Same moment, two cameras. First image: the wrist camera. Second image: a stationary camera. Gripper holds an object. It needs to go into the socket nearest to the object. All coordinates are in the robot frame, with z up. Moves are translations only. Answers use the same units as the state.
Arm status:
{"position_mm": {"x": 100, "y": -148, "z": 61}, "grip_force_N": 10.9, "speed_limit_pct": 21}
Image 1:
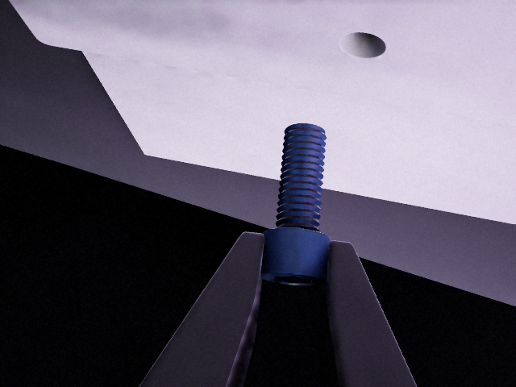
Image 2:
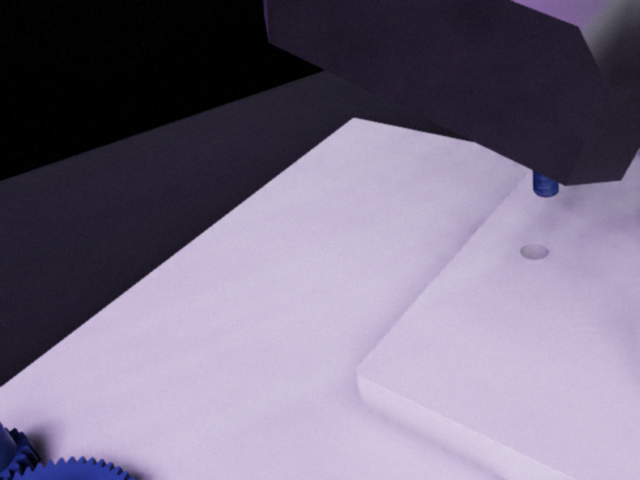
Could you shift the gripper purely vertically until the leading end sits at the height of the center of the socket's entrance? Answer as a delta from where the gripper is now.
{"x": 0, "y": 0, "z": -20}
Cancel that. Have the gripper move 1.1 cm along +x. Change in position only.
{"x": 11, "y": 0, "z": 0}
